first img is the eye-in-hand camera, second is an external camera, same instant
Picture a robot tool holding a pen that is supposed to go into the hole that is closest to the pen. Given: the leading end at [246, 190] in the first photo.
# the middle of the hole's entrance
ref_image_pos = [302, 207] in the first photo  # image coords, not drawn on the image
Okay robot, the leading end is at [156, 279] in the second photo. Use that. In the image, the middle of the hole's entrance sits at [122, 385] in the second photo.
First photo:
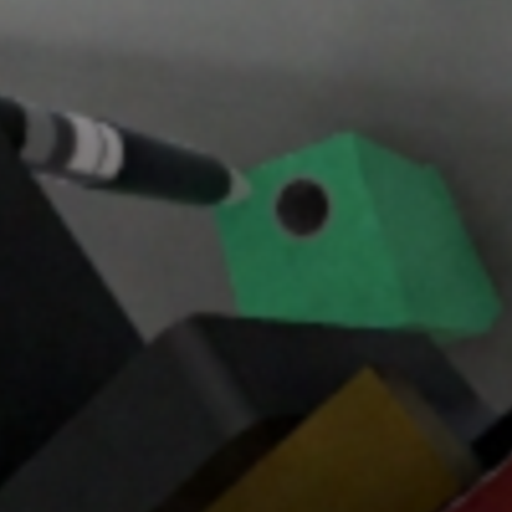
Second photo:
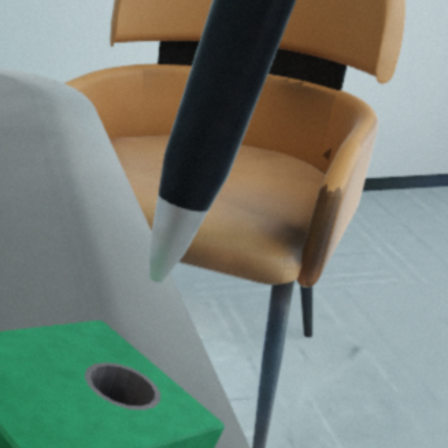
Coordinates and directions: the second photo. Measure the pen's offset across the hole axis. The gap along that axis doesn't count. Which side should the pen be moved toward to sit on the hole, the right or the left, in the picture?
right
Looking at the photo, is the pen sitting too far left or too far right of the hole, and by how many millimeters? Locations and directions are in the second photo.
Too far left, 1.1 mm
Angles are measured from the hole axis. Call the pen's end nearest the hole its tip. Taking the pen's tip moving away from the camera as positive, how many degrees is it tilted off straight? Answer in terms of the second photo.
2°
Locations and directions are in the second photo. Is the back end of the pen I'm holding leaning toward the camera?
Yes.
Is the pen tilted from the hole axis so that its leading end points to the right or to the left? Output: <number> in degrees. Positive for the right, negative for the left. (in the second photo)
1
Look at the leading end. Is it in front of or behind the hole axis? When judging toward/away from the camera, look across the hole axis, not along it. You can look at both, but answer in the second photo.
Behind
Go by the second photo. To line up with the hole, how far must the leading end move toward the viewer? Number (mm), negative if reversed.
3.1
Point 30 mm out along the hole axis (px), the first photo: [235, 186]
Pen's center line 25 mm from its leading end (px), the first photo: [183, 175]
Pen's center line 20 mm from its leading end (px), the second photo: [196, 164]
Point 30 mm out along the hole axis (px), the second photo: [183, 227]
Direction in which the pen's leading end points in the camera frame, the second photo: [-0.25, 0.86, 0.44]
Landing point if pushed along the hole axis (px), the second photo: [120, 374]
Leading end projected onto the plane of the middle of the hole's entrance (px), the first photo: [288, 203]
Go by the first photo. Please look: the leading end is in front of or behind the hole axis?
Behind
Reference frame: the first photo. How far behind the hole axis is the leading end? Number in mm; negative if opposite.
3.3
